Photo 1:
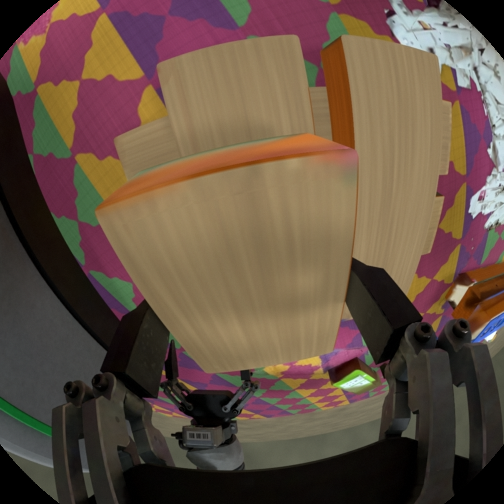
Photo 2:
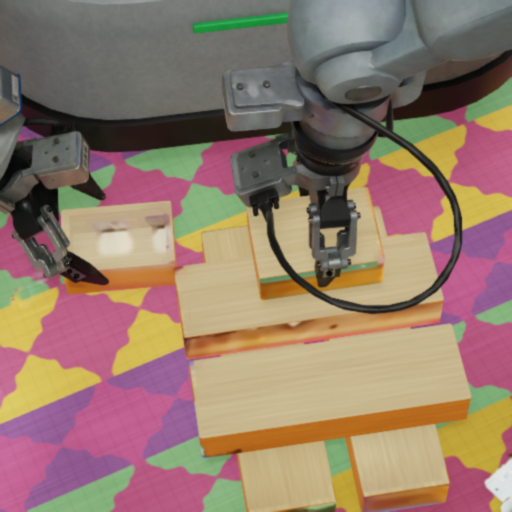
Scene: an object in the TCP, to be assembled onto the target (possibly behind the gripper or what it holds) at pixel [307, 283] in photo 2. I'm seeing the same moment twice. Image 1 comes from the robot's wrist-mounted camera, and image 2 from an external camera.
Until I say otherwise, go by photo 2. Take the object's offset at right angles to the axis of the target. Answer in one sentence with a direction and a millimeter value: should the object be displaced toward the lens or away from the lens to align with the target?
It should be displaced 11.8 mm toward the lens.

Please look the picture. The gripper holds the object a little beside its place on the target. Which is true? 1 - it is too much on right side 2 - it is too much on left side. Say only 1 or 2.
1

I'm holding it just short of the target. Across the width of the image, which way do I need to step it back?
To the left.

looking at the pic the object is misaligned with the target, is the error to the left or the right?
to the right

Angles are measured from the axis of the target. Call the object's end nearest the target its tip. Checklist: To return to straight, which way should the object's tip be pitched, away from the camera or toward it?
The tip should be pitched 3° toward the camera.

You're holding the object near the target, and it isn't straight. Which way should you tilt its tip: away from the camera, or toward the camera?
toward
